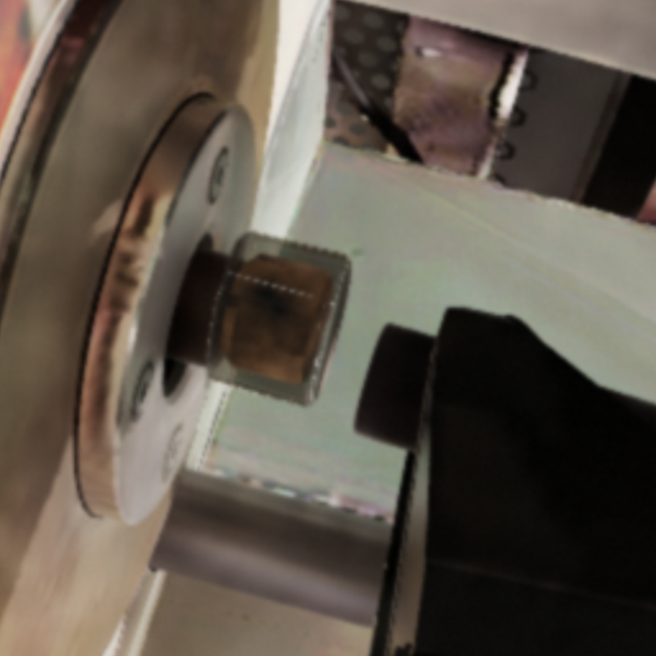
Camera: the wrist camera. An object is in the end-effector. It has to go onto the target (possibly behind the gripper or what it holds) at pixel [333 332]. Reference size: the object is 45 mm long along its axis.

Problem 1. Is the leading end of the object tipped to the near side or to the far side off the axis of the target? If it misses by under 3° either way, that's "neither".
neither
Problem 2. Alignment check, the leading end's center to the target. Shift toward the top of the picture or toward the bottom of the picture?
Up
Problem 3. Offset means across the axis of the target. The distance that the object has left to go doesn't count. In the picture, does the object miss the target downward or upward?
It misses downward in the picture.
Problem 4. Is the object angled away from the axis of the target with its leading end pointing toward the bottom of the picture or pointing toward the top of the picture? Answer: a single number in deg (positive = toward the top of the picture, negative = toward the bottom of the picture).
2
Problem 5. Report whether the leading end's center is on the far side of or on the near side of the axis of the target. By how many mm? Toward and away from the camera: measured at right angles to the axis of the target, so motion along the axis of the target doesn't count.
Hard to tell from this view: somewhere between 9 mm to the near side and 11 mm to the far side. A closer look or another angle would help.
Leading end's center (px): (368, 377)
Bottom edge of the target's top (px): (313, 408)
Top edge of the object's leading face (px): (385, 321)
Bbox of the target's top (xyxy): [312, 258, 353, 407]
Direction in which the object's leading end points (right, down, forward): [-0.96, -0.29, 0.04]
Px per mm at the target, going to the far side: 0.5
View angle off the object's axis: 86°
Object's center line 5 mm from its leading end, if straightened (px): (400, 386)
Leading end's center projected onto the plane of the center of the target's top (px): (322, 365)
